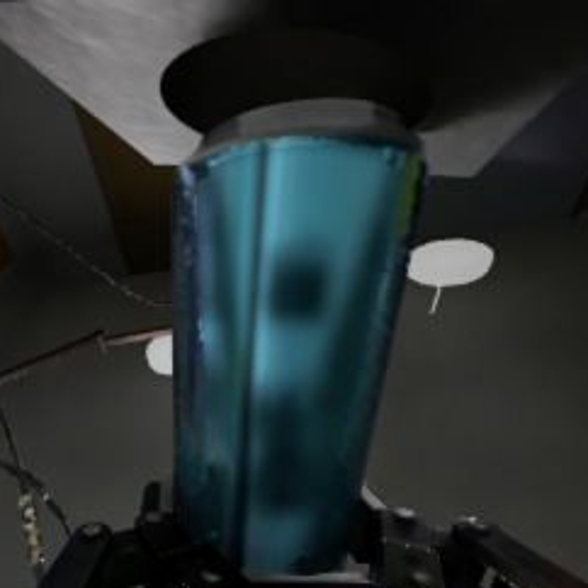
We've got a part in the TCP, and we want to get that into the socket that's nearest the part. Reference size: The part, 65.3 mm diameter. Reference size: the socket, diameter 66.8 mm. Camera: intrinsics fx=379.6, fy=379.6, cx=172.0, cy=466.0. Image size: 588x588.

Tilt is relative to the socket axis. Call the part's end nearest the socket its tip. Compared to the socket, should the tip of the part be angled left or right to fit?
Right.
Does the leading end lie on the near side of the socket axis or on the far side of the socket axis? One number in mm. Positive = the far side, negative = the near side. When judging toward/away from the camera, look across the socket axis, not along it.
-1.7
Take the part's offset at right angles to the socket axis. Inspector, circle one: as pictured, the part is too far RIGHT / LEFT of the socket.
Right
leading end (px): (293, 144)
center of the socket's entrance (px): (287, 110)
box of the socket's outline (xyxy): [160, 28, 432, 155]
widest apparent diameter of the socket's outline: 272 px
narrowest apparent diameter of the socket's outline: 127 px
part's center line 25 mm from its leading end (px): (283, 252)
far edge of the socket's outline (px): (279, 154)
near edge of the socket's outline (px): (300, 28)
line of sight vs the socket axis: 71°
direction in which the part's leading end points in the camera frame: [-0.01, -0.92, -0.40]
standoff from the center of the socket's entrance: 7.3 mm
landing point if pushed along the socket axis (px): (300, 108)
